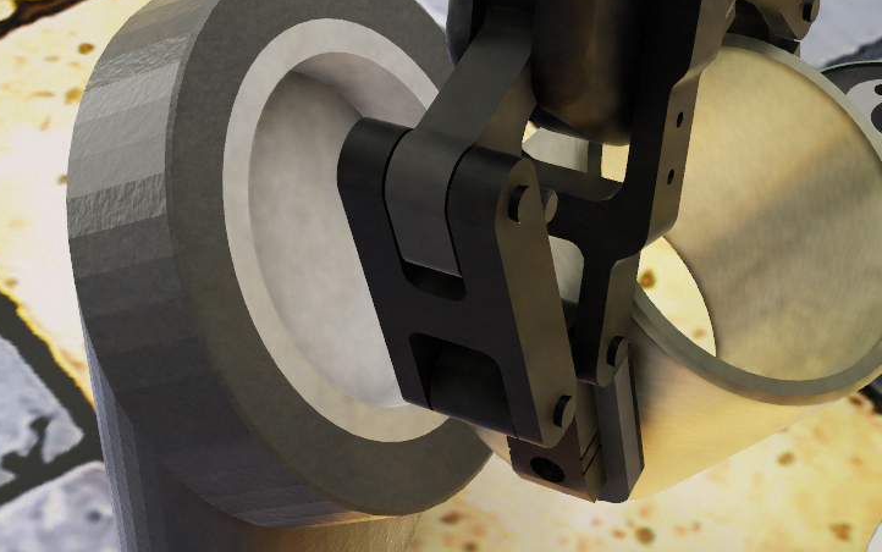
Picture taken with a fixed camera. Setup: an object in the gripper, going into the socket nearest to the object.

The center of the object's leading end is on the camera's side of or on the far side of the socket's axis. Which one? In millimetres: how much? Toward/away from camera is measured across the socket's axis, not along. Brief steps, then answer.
Leading end at (581, 329), socket at (370, 228)
Gap along the axis ≈ 28.7 mm
Pushed straight in, it lands at (462, 351)
Its miss has a component of 64.3 px away from the camera
Scale that way ≈ 2.99 px/mm
Offset = 64.3 / 2.99 = 21.5 mm
Answer: Far side, 21.5 mm
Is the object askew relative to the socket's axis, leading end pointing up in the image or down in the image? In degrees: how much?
Down, 15°
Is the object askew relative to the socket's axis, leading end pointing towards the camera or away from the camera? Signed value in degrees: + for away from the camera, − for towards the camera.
23
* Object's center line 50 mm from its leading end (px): (724, 232)
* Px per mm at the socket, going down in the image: 5.2
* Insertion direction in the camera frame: [-0.79, 0.18, 0.59]
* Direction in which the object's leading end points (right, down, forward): [-0.42, 0.37, 0.83]
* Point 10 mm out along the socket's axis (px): (410, 218)
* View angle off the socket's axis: 53°
